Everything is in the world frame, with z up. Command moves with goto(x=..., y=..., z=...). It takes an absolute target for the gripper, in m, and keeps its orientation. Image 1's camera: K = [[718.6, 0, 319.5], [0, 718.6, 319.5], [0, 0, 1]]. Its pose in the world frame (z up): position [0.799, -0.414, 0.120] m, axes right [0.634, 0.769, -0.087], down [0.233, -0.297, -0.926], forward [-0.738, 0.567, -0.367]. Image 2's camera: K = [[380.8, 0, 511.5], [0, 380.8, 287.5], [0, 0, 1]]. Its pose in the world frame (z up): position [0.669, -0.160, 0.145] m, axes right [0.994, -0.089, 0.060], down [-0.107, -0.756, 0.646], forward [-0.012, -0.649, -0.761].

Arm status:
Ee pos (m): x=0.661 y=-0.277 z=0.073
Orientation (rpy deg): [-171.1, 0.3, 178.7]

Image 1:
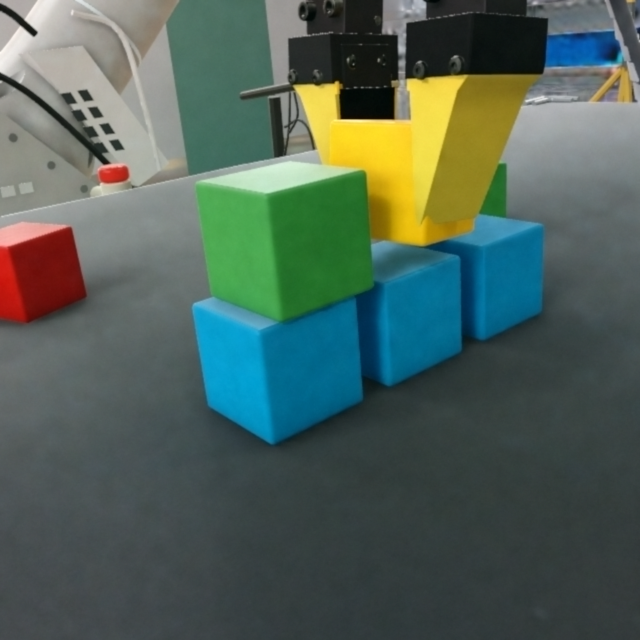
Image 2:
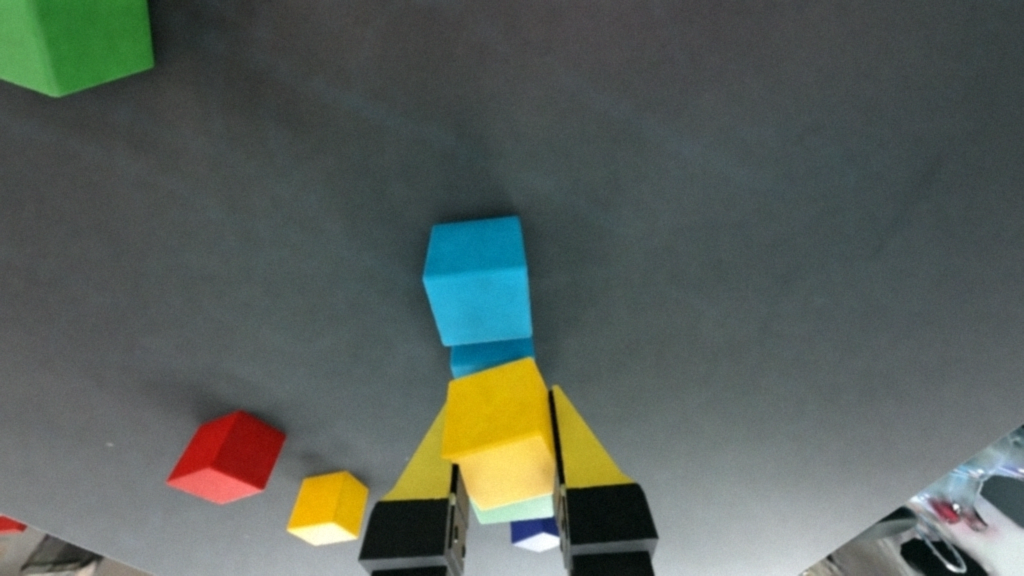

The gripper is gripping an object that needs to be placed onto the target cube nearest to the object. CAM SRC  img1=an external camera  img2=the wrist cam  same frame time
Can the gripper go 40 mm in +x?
goto(x=0.701, y=-0.277, z=0.073)
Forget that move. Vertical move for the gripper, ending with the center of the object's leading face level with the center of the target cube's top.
goto(x=0.661, y=-0.277, z=0.066)
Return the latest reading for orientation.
[-171.1, 0.3, 178.7]
